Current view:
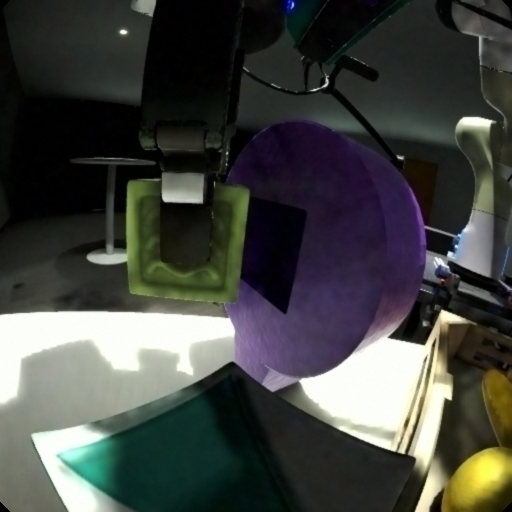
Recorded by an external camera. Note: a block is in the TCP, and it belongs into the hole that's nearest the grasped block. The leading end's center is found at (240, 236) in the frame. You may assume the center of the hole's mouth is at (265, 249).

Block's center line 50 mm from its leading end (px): (150, 228)
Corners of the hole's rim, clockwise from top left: (248, 195), (307, 210), (286, 315), (237, 276)
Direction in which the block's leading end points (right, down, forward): [0.99, 0.08, 0.14]
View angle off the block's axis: 86°
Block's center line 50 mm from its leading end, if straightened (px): (146, 237)
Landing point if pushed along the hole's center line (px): (263, 236)

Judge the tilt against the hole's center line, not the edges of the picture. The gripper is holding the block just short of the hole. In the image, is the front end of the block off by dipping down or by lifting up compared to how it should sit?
down

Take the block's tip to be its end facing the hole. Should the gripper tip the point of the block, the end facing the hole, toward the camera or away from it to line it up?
Away from it

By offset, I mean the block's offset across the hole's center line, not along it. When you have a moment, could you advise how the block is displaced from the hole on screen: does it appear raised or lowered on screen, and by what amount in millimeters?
Raised, 7.6 mm

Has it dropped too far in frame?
No

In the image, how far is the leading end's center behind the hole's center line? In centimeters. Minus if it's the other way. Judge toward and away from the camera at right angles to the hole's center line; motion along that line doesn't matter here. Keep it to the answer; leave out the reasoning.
0.22

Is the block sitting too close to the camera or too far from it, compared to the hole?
Too far
